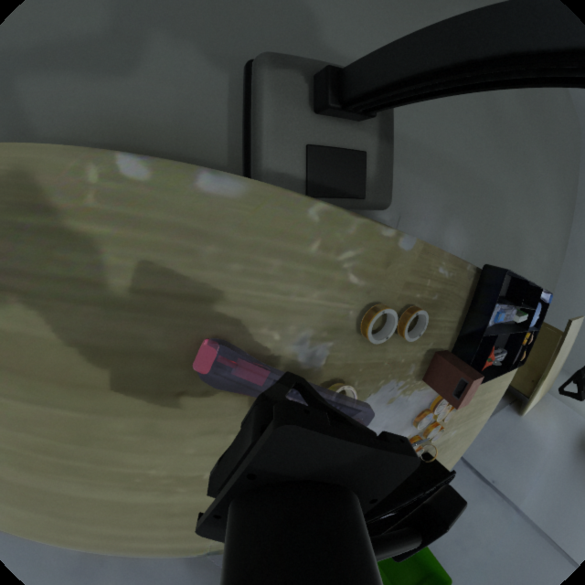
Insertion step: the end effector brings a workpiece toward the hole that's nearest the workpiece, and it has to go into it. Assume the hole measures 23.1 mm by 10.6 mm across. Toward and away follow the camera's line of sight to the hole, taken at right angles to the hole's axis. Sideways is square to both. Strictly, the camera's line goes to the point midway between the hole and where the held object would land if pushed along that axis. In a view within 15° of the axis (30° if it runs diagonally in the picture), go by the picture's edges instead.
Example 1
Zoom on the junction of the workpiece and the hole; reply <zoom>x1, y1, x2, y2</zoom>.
<zoom>250, 310, 500, 560</zoom>
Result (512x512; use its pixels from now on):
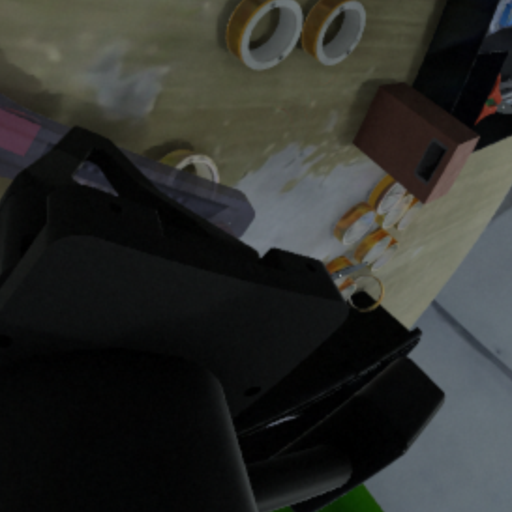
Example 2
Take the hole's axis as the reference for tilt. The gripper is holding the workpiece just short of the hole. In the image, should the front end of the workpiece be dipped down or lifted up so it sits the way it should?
up
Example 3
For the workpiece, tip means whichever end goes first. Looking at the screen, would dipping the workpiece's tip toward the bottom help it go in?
No
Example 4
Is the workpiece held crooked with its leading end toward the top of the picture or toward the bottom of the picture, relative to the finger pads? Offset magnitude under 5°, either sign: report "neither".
neither
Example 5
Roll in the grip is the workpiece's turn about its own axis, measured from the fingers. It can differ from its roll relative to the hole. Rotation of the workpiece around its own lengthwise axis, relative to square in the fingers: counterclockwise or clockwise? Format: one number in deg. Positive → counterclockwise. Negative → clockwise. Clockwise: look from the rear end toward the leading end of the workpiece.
+2
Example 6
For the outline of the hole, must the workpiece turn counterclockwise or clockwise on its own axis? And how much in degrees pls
3° clockwise
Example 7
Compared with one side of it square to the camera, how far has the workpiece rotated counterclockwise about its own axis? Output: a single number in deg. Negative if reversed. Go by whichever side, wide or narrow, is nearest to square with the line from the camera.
-30
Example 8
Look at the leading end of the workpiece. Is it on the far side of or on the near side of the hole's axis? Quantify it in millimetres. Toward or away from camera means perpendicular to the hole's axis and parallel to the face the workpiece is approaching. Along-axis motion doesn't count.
0.2 mm to the near side
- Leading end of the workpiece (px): (243, 221)
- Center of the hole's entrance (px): (430, 161)
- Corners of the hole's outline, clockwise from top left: (432, 140), (445, 150), (427, 182), (415, 171)
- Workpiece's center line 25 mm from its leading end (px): (194, 206)
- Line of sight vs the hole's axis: 32°
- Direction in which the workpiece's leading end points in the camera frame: [0.88, 0.43, 0.20]
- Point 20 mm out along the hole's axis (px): (412, 168)
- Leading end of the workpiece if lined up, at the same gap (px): (243, 221)
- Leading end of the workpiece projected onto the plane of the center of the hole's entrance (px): (430, 161)
